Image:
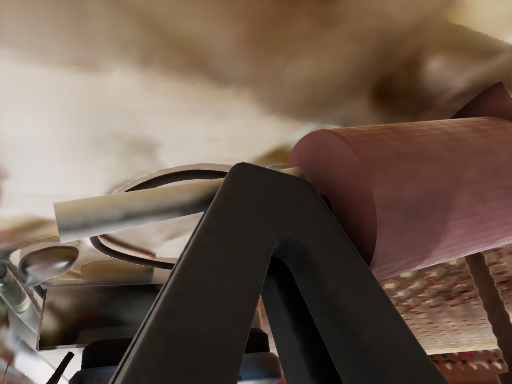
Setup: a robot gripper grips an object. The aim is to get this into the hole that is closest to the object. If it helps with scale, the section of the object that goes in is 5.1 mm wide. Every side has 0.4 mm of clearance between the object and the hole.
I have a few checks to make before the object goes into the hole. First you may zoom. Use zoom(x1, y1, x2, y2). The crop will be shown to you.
zoom(90, 70, 390, 370)
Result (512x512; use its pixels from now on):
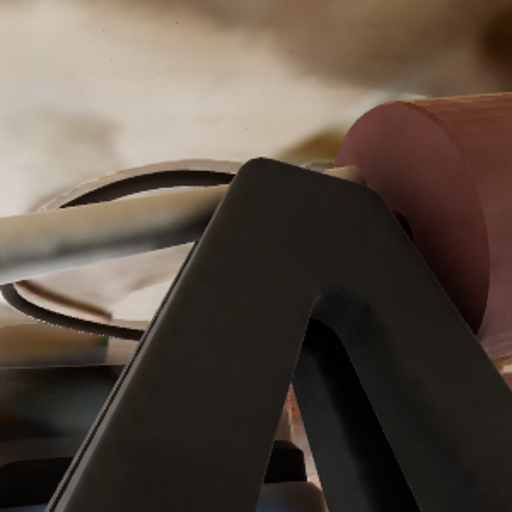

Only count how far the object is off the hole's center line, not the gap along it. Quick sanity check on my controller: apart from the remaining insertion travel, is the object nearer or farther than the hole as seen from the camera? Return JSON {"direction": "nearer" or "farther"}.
{"direction": "farther"}

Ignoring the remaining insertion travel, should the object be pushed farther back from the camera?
No.

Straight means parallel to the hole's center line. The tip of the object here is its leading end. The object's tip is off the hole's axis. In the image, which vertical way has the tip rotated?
Up

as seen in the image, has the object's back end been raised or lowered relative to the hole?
it's been lowered.

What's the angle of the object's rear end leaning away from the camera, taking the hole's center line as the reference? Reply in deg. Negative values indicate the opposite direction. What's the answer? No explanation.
0.3

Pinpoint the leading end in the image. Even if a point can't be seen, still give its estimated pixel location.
[355, 185]

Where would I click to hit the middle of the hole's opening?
[396, 239]

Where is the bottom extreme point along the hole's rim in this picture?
[400, 267]

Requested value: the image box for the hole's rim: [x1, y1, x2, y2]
[379, 210, 413, 267]

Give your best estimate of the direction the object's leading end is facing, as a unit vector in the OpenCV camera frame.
[0.89, -0.17, 0.43]

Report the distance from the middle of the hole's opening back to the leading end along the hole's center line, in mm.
2.1

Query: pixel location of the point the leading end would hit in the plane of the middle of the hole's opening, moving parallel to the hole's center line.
[372, 183]
